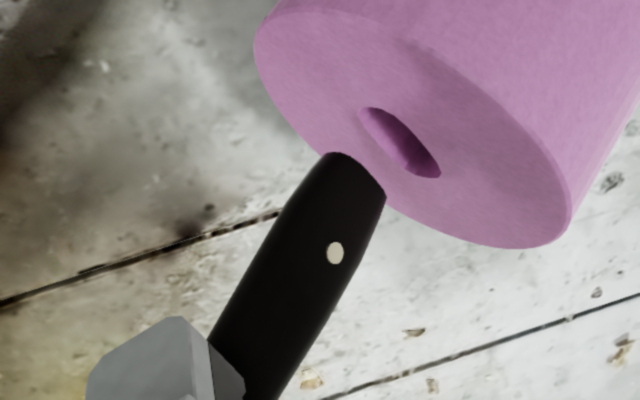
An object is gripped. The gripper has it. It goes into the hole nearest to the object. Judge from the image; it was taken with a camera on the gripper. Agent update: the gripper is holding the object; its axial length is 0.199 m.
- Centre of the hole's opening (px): (399, 143)
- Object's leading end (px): (360, 173)
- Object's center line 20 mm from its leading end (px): (310, 253)
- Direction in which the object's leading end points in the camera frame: [0.48, -0.75, 0.46]
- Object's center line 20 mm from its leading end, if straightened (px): (304, 256)
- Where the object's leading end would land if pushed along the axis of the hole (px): (385, 138)
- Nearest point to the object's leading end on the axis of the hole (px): (375, 179)

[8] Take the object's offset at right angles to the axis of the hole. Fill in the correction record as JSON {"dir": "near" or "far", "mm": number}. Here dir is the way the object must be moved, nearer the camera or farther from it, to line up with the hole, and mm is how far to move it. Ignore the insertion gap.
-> {"dir": "near", "mm": 1.8}

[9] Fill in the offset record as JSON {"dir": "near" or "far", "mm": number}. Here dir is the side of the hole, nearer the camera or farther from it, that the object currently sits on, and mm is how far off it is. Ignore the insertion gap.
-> {"dir": "far", "mm": 1.8}

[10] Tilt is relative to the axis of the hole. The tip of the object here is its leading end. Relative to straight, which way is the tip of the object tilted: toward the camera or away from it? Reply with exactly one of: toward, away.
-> away

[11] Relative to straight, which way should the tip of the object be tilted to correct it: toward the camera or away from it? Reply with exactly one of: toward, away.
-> toward

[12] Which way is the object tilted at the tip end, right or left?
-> Left

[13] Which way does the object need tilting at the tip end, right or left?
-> Right
